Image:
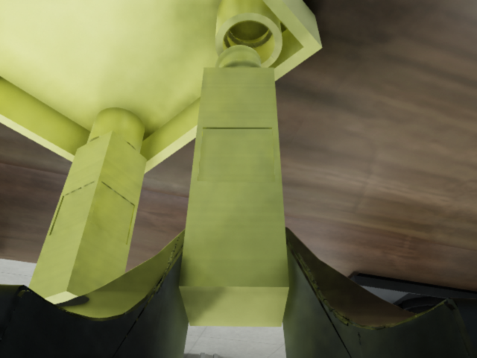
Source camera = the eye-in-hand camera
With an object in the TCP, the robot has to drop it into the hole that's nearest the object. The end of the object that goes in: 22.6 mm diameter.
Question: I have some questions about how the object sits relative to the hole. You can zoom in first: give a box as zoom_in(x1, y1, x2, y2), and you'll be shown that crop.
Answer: zoom_in(130, 0, 380, 250)
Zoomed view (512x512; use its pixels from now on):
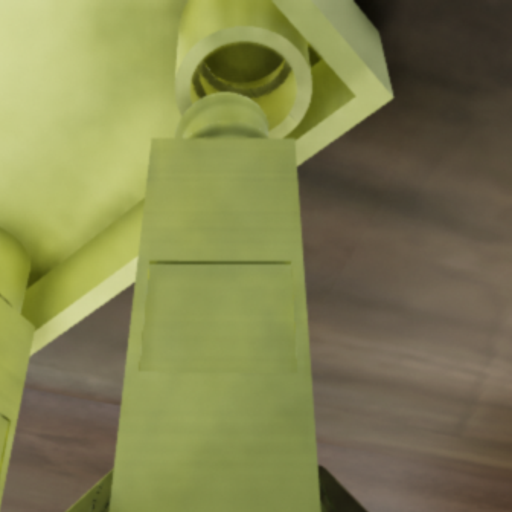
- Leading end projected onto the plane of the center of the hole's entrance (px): [225, 125]
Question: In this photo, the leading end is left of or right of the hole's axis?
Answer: Left
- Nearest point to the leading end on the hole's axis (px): [243, 93]
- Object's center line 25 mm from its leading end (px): [224, 194]
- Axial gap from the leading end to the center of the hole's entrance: 0.8 mm
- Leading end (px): [225, 127]
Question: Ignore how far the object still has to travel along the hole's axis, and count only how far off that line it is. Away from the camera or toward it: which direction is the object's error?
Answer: Away from the camera.
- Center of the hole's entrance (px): [243, 91]
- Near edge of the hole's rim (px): [243, 41]
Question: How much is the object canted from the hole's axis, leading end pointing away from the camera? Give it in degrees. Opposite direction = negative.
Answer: 0
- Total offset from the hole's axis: 10.0 mm
